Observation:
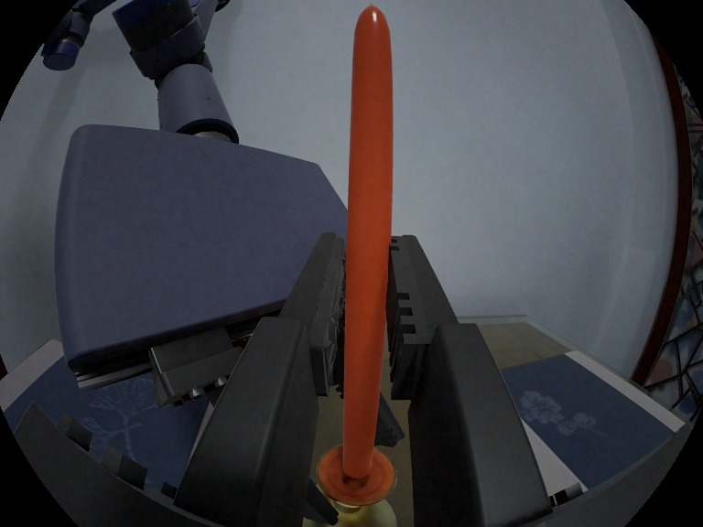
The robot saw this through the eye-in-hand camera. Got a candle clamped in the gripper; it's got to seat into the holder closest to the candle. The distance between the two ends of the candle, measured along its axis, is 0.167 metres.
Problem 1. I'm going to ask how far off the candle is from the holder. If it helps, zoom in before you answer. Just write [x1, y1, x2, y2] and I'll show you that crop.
[300, 380, 440, 520]
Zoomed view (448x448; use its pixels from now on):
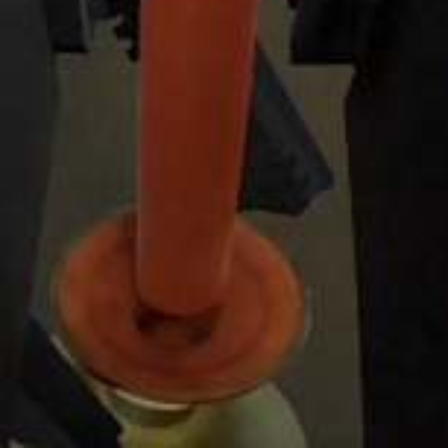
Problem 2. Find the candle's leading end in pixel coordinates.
(181, 283)
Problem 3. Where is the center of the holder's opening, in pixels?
(181, 292)
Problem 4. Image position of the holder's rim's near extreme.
(155, 384)
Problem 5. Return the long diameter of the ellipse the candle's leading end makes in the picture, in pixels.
89
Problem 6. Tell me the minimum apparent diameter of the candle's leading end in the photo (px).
67
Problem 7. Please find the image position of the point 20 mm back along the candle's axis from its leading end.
(187, 197)
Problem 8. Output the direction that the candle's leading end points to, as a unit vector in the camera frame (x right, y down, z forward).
[-0.02, 0.98, 0.21]
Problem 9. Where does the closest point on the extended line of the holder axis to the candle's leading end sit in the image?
(182, 287)
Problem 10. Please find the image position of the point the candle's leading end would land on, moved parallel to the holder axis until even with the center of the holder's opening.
(179, 288)
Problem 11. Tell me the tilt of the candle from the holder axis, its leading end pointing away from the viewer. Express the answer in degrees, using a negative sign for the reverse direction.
1.3
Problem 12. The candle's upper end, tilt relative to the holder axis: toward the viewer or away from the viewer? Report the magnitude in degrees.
1.3° toward
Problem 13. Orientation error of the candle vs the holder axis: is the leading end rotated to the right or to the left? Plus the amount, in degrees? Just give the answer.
5.3° right
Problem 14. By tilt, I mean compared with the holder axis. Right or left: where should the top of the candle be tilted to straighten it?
right
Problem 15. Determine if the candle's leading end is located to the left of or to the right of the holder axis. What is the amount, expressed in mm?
0 mm
